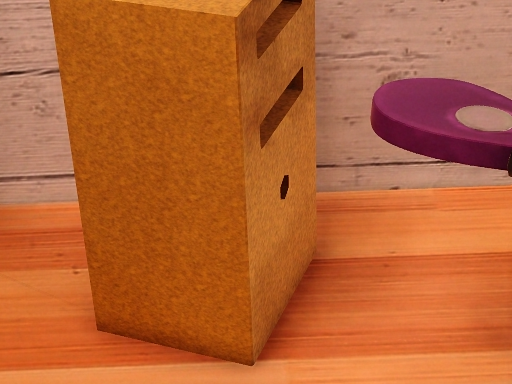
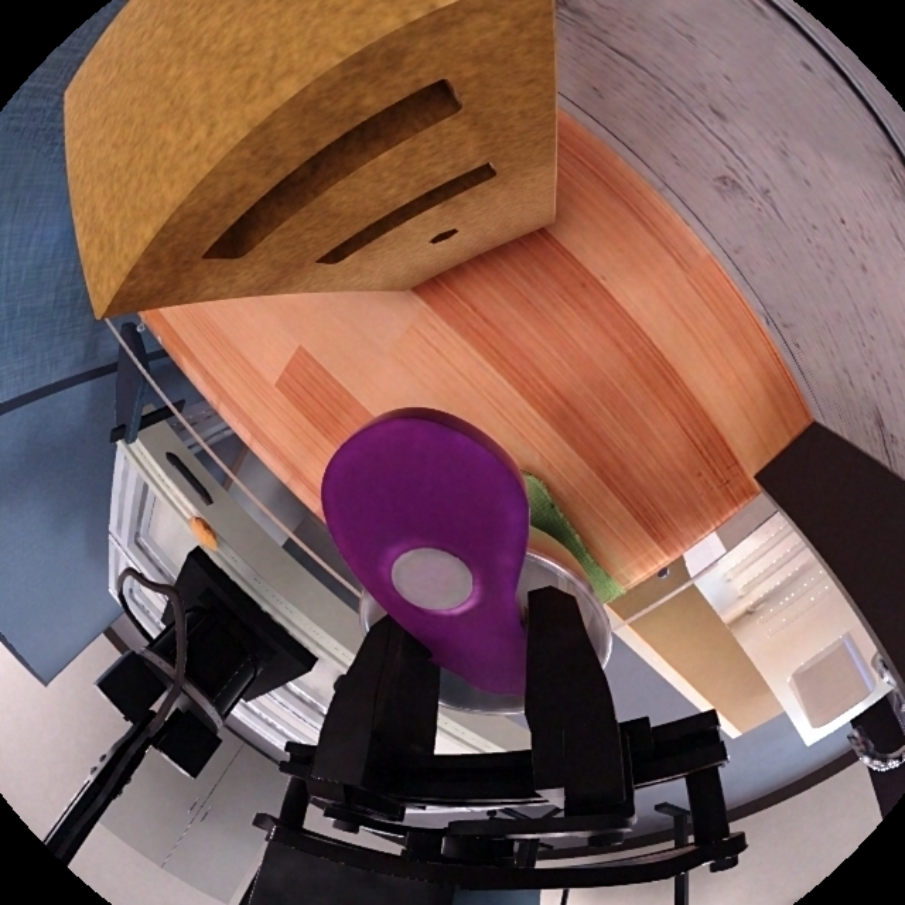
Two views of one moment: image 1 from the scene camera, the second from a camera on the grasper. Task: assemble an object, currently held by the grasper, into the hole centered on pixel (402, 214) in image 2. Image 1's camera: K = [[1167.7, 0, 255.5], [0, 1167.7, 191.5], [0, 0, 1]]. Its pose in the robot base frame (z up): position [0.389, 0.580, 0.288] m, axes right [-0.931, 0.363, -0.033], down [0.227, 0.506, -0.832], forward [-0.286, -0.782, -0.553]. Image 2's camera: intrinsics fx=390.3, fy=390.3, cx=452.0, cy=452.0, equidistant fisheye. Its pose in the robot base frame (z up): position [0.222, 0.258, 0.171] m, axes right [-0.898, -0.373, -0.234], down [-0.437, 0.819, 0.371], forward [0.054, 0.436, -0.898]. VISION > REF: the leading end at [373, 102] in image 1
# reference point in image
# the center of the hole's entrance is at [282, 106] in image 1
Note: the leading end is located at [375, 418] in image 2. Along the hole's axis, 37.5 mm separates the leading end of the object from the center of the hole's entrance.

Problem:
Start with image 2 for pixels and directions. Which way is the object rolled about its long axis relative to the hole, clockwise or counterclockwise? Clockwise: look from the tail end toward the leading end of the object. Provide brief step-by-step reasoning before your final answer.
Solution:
Across its leading end, its midline runs from [343, 432] to [411, 403]
Matched to the hole, that would run from [345, 431] to [409, 404]
So it's rolled about 6° clockwise
Answer: clockwise
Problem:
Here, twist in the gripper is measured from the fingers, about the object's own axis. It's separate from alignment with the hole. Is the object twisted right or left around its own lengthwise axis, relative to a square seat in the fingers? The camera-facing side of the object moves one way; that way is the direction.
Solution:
right
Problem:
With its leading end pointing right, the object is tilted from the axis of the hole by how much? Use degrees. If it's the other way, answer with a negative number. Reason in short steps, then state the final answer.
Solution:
Leading end at [375, 418]
50 mm back along its center line: [474, 607]
If it were straight, that would be at [478, 612]
The difference has a component of 2.9 px left
At about 4.2 px/mm, that's 2.9 / 4.2 = 0.7 mm
Its tail end leans asin(0.7 / 50) = 1° that way, so its leading end points right
Answer: 1
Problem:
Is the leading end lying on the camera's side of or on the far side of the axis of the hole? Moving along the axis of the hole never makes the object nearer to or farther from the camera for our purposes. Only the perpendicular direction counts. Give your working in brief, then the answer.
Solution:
Image 2: leading end at [375, 418], hole at [402, 214]
Image 1: leading end at [373, 102], hole at [282, 106]
Let g be the gap along the axis, d the offset away from image 2's camera, and s the offset to the right in image 2
s ≈ -22.6 mm
In image 2 it looks 30.8 mm out along the axis: 0.94 g + 0.34 d + 0.05 s = 30.8
In image 1 it looks -5.8 mm across the axis (down is positive): 0.98 d - 0.17 s = -5.8
Solving: g = 37.5 mm, d = -9.8 mm
Answer: camera's side
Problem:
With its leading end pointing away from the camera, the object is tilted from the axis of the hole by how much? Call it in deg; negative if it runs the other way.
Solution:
-3
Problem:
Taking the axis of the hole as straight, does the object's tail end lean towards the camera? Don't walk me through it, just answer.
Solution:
no
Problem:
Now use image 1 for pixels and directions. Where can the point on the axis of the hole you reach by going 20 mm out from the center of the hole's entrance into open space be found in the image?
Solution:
[337, 115]
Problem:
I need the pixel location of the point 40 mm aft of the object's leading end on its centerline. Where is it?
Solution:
[498, 127]
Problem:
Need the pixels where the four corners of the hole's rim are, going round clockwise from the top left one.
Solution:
[302, 64], [303, 90], [260, 151], [259, 124]
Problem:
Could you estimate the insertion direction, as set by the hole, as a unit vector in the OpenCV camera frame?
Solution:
[-0.93, -0.17, 0.31]
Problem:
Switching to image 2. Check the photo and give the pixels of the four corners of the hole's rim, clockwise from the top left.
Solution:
[312, 262], [490, 160], [497, 176], [335, 264]
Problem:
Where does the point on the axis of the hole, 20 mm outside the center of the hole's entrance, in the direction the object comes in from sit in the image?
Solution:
[441, 293]
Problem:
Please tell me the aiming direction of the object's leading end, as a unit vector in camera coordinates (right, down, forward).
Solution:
[-0.40, -0.87, -0.30]
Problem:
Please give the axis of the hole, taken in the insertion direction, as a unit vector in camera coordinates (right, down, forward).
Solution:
[-0.42, -0.87, -0.25]
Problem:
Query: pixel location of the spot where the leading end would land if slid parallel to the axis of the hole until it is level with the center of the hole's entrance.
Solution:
[295, 248]
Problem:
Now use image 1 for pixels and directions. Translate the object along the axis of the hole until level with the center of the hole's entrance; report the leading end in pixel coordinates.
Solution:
[263, 85]
